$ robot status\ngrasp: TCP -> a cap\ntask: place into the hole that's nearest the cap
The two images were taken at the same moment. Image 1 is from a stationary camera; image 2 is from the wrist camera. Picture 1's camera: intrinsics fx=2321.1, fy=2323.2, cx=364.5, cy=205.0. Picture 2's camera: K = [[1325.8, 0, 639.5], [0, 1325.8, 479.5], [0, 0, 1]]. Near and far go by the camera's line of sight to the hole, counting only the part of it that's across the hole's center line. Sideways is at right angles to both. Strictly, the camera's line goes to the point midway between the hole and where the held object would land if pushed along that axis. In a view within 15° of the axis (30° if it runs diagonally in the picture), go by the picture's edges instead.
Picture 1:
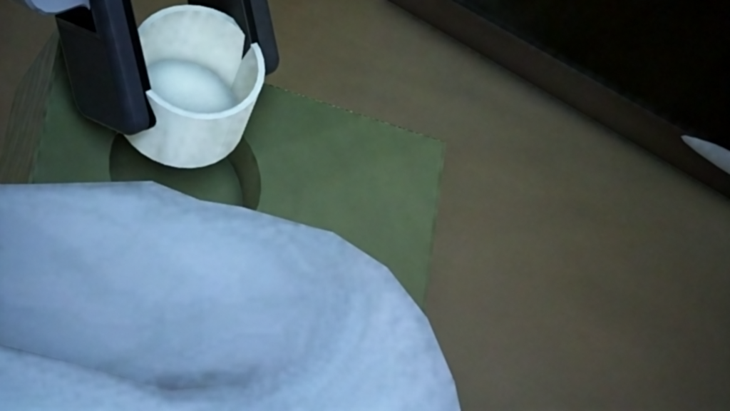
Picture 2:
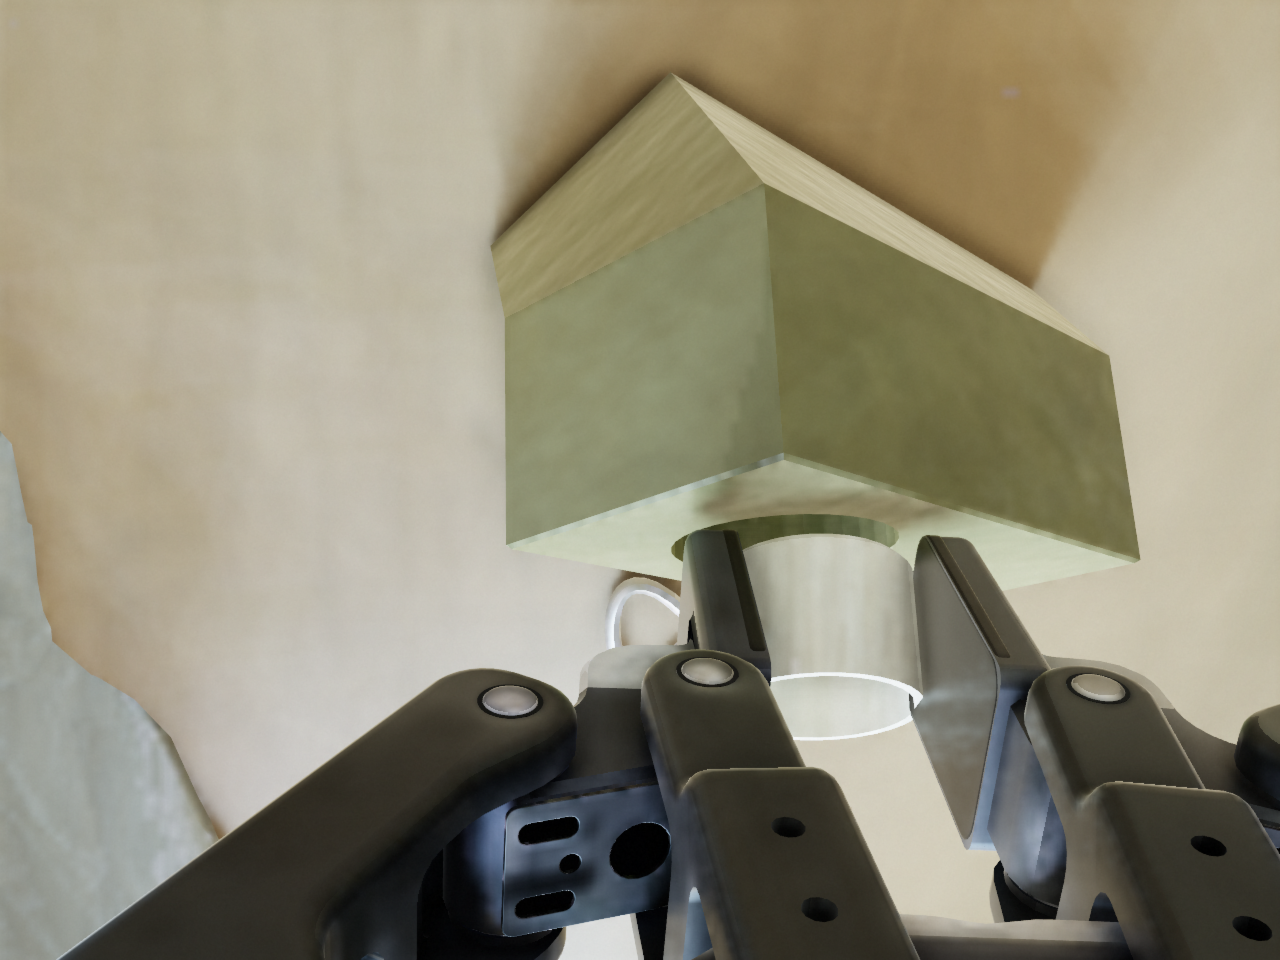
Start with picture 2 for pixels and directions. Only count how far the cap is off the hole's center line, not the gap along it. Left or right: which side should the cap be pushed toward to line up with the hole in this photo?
left
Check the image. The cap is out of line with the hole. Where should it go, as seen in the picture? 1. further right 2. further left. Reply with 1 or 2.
2
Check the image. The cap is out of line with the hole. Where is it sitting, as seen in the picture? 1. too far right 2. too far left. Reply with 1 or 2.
1
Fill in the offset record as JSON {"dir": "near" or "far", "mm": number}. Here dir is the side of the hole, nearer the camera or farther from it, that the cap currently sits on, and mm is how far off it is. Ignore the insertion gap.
{"dir": "near", "mm": 9.7}
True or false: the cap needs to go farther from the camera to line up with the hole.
True
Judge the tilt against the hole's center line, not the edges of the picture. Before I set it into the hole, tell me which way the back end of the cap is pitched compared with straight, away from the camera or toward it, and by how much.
Toward the camera by 11°
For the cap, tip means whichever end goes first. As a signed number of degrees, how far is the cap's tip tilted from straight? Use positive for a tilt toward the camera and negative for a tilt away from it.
-11°
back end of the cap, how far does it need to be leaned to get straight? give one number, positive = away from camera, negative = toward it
+11°
